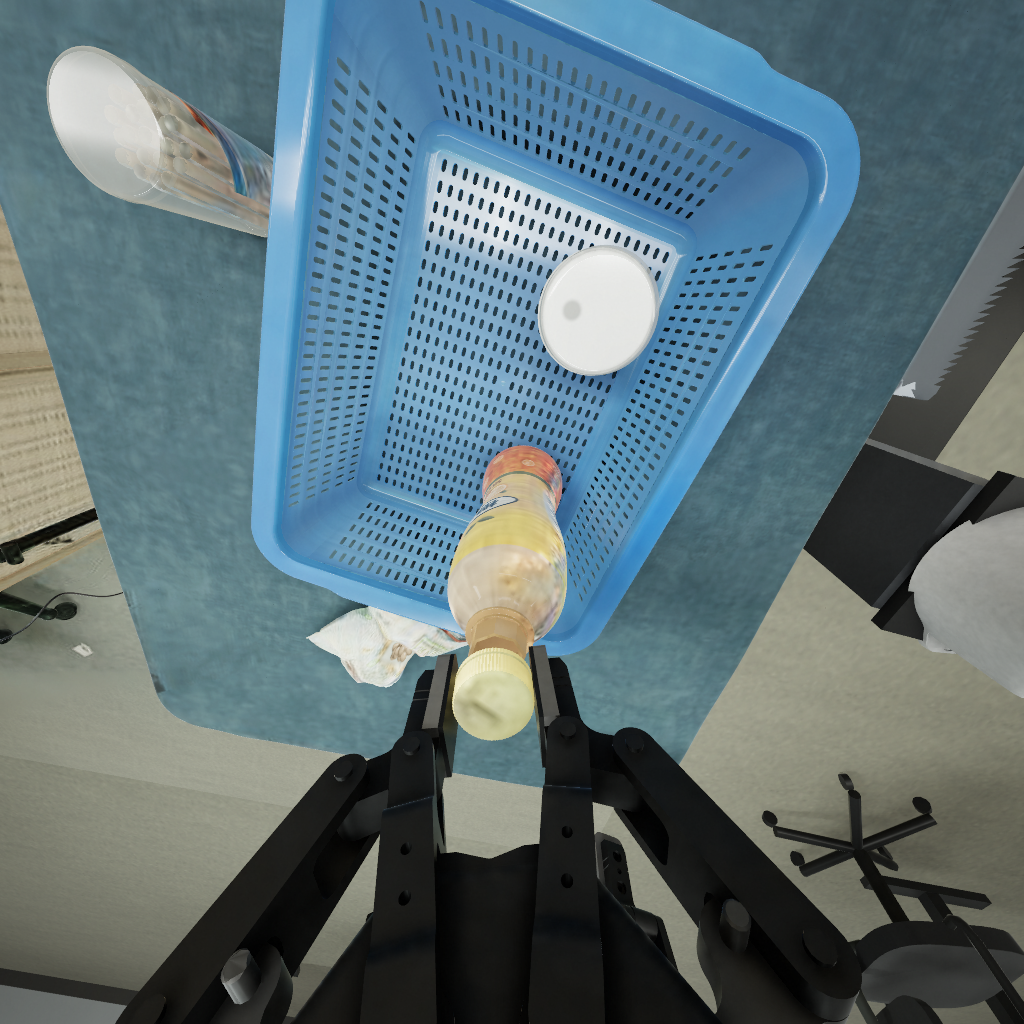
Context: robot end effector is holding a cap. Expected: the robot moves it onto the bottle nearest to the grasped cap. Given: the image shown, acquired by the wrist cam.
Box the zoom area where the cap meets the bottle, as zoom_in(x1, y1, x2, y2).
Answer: zoom_in(400, 570, 560, 730)
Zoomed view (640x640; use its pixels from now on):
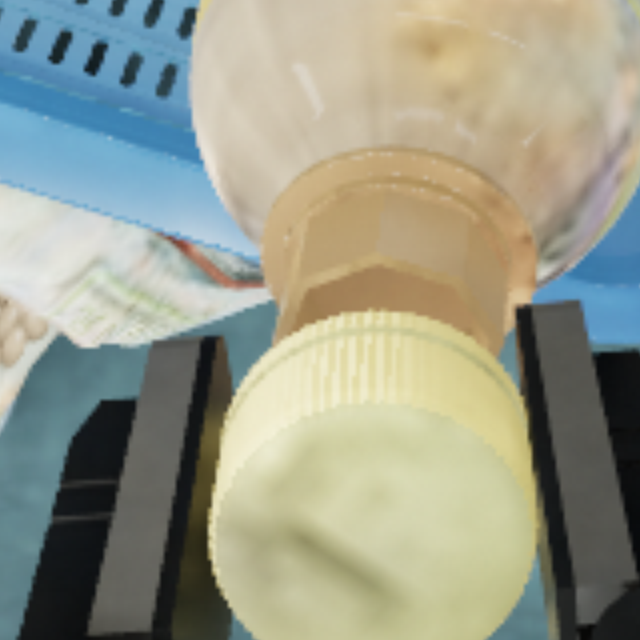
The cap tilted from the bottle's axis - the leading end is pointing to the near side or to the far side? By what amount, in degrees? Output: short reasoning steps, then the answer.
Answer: If it were straight, the cap would be seen about 49° from end-on
It's seen about 35° from end-on
Its tail end leans 49 - 35 = 14° to the near side, so its leading end points to the far side
=> 14 degrees to the far side
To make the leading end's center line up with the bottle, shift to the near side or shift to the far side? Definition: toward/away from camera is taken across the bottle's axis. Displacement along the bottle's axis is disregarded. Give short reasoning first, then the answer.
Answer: Leading end at [377, 450], bottle at [386, 344]
Gap along the axis ≈ 15.5 mm
Pushed straight on, it lands at [392, 332]
Its miss has a component of 12.9 px to the near side
Scale that way ≈ 6.99 px/mm
Offset = 12.9 / 6.99 = 1.8 mm
=> far side
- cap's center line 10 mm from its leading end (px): [376, 517]
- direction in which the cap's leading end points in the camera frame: [-0.04, -0.20, 0.98]
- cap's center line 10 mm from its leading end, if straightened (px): [365, 538]
